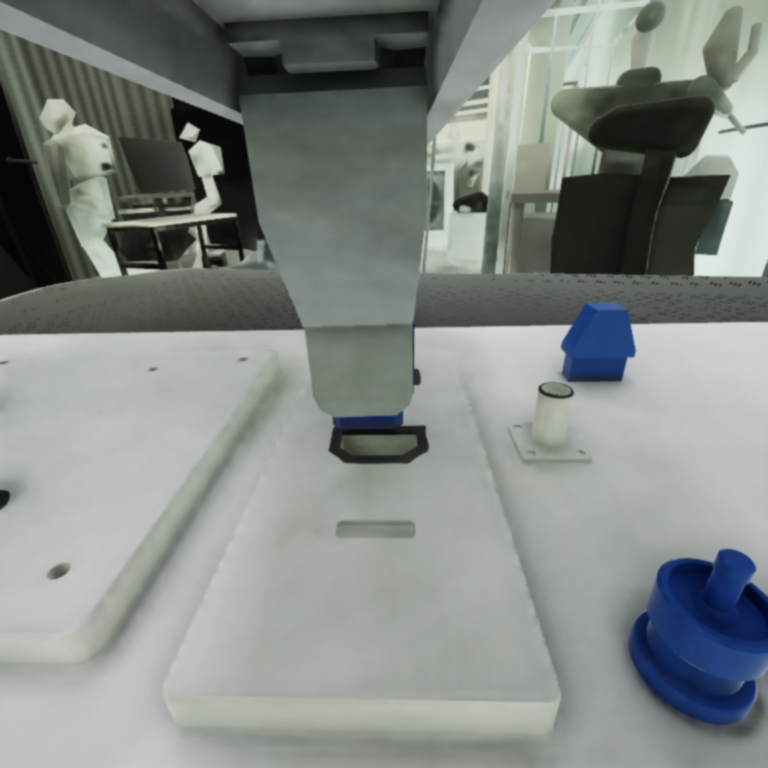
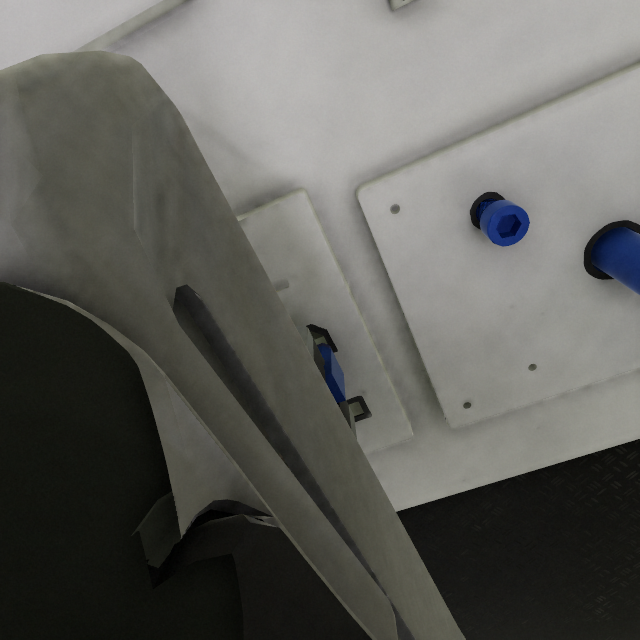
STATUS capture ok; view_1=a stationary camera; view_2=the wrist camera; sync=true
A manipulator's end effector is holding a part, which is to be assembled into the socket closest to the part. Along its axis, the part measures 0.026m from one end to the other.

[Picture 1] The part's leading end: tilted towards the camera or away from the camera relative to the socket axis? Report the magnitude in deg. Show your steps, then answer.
Leading end at [368, 420]
10 mm back along its center line: [366, 383]
If it were straight, that would be at [366, 383]
The difference has a component of 0.1 px away from the camera
At about 1.89 px/mm, that's 0.1 / 1.89 = 0.1 mm
Its back end leans asin(0.1 / 10) = 1° that way, so its leading end points towards the camera
=> Towards, 1 deg

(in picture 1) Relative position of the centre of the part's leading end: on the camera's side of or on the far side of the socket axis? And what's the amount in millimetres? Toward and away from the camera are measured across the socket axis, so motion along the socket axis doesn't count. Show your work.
Picture 1: leading end at [368, 420], socket at [378, 443]
Picture 2: leading end at [311, 356], socket at [303, 346]
Let g be the gap along the axis, d the offset away from picture 1's camera, and s the offset to the right in picture 1
s ≈ -2.1 mm
In picture 1 it looks 5.5 mm out along the axis: 0.83 g + 0.56 d + 0.01 s = 5.5
In picture 2 it looks 3.6 mm across the axis (right is positive): 0.54 d - 0.84 s = 3.6
Solving: g = 4.4 mm, d = 3.4 mm
=> Far side, 3.4 mm
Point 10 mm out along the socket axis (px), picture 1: [376, 406]
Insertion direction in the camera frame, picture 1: [0.03, 0.90, 0.44]
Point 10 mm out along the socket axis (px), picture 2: [302, 359]
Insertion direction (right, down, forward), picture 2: [0.00, -0.46, 0.89]
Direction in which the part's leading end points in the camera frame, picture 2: [0.01, -0.46, 0.89]
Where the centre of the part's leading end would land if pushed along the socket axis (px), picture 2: [312, 350]
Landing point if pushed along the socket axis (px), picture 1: [369, 435]

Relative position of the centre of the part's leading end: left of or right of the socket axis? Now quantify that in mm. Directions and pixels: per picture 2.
Right, 3.6 mm
